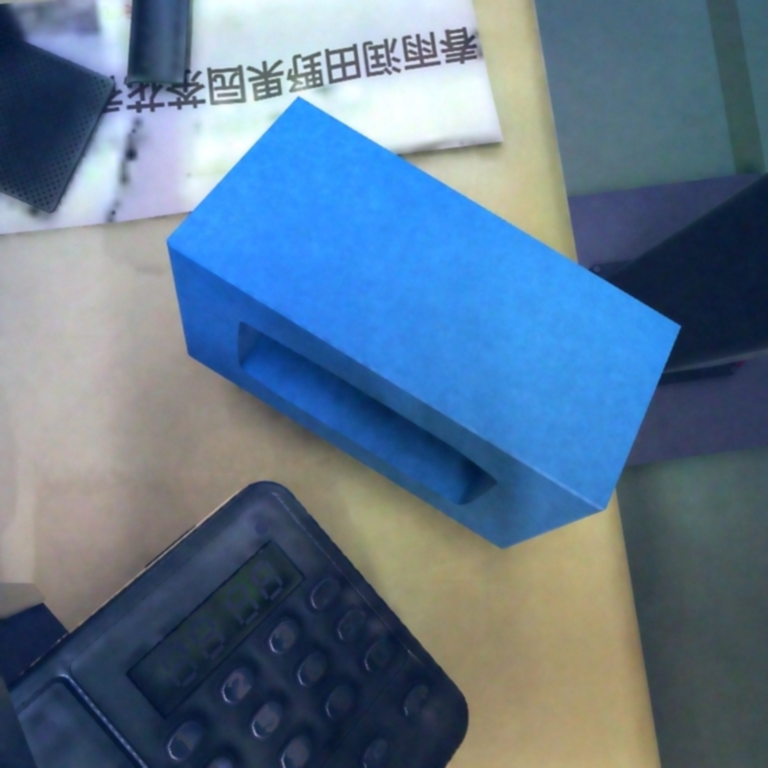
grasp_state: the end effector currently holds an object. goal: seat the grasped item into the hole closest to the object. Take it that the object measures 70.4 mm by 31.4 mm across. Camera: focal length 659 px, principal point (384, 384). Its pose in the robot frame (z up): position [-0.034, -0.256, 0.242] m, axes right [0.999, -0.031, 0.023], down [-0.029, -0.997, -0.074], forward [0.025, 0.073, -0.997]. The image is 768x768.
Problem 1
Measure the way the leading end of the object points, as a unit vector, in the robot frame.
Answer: [0.67, 0.57, -0.48]

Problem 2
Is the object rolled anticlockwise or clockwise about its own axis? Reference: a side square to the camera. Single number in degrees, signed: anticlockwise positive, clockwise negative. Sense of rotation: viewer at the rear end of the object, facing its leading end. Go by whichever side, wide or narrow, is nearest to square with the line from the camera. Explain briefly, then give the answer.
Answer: Across its leading end, its midline runs from (264, 487) to (446, 700)
Square to the camera, that would run from (258, 496) to (460, 700)
So it's rolled about 13° clockwise
=> -13

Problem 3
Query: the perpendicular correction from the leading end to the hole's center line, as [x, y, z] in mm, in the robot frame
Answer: [-17.5, 10.9, -1.6]

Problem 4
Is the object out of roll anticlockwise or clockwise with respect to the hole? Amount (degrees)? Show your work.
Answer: Across its leading end, its midline runs from (264, 487) to (446, 700)
Matched to the hole, that would run from (259, 494) to (458, 700)
So it's rolled about 11° clockwise
=> Clockwise, 11°

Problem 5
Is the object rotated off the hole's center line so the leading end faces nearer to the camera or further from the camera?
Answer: Further

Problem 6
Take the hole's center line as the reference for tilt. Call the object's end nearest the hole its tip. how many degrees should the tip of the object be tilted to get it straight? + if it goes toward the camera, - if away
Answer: +10°

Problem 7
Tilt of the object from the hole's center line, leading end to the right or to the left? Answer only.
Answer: Right

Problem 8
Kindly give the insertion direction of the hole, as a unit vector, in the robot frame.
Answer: [0.52, 0.78, -0.34]

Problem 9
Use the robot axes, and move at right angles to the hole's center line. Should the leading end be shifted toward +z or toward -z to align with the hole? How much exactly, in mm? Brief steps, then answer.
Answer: Move to the right ≈ -20.7 mm, along [0.84, -0.54, 0.04]
Move further from the camera ≈ 0.8 mm, along [-0.16, -0.31, -0.94]
z: -20.7 × 0.04 + 0.8 × -0.94 = -1.6 mm
=> -z, 1.6 mm
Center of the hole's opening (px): (358, 419)
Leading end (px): (355, 594)
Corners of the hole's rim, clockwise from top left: (237, 314), (506, 479), (461, 508), (238, 370)
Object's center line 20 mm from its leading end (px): (292, 663)
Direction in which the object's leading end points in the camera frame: [0.64, -0.55, 0.54]
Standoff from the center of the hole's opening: 36.8 mm
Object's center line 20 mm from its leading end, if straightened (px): (308, 678)
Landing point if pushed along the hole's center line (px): (430, 461)
